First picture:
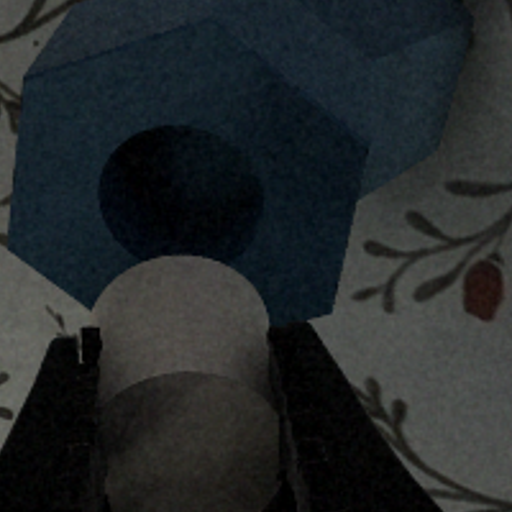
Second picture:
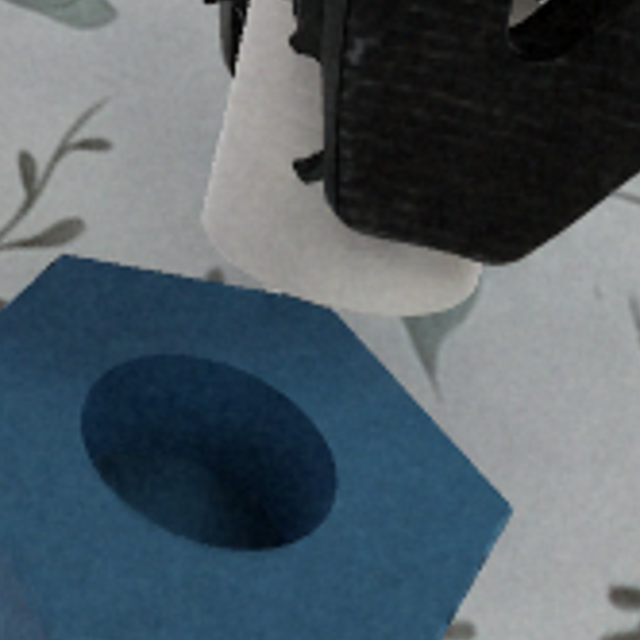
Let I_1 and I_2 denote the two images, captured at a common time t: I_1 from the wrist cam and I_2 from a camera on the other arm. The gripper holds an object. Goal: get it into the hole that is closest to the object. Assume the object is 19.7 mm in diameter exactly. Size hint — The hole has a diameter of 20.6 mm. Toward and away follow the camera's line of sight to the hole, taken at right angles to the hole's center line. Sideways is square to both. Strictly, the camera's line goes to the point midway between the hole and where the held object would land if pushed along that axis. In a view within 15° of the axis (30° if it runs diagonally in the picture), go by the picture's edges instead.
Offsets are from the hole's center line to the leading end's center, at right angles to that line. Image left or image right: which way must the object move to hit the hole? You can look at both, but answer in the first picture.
Image left
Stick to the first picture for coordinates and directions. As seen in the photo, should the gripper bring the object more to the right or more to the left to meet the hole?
It should bring it more to the left.
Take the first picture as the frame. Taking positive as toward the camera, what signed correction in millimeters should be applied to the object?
+4 mm
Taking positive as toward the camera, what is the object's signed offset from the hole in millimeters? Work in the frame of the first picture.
-4 mm
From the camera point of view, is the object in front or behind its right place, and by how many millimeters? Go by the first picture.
Behind, 4 mm
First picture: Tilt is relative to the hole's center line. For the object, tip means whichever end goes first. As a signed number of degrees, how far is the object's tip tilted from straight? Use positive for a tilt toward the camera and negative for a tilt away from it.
-4°
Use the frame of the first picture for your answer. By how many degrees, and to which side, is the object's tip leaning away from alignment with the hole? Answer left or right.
10 degrees, left
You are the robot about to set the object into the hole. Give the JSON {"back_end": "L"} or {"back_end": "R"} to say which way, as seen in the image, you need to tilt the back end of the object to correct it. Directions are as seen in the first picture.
{"back_end": "L"}
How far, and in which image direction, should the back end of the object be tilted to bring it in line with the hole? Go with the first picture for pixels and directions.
10° to the left
